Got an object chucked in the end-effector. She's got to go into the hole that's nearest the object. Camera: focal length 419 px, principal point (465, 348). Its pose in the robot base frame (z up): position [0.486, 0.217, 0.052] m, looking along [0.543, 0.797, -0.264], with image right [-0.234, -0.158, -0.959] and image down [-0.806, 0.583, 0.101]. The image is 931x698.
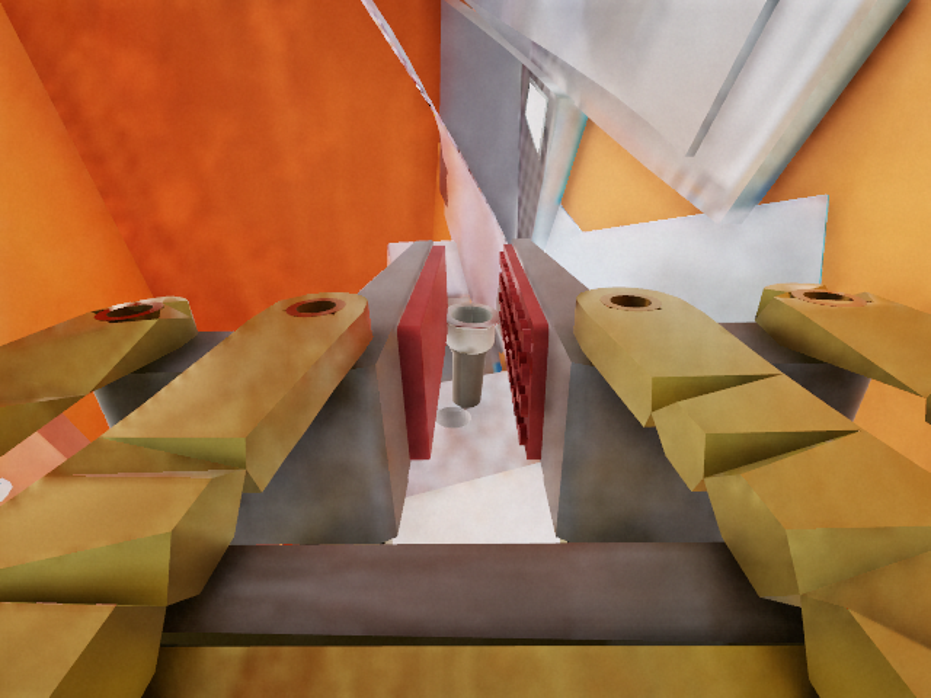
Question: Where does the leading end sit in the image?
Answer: (466, 400)
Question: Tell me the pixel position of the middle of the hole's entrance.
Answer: (452, 417)
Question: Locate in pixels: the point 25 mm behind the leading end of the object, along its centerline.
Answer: (470, 322)
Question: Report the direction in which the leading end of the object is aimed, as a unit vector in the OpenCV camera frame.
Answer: [-0.05, 0.87, 0.49]
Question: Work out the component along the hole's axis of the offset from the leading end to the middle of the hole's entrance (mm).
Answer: 2.3 mm
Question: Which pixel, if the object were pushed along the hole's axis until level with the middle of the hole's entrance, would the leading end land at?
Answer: (466, 407)
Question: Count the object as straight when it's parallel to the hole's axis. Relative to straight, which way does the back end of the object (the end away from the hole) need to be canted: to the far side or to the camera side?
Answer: Far side
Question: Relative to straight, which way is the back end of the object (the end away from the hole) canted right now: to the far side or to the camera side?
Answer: Camera side
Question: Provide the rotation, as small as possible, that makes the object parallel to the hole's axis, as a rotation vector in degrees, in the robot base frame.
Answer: [0, 0, 3]
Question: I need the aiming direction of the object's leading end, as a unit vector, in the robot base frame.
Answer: [-0.43, 0.90, 0.00]
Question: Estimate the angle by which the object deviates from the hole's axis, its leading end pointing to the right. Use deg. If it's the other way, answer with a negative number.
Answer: -1
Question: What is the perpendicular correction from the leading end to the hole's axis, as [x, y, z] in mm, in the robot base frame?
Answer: [-3.3, -1.8, 5.0]
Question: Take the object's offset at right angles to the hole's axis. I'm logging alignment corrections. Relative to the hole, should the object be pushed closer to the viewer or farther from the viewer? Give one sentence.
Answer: It should be pushed closer to the viewer.
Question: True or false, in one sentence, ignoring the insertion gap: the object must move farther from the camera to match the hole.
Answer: False, it must not move farther from the camera.
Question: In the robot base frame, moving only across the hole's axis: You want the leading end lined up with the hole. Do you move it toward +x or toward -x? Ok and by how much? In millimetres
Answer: -x, 3.3 mm
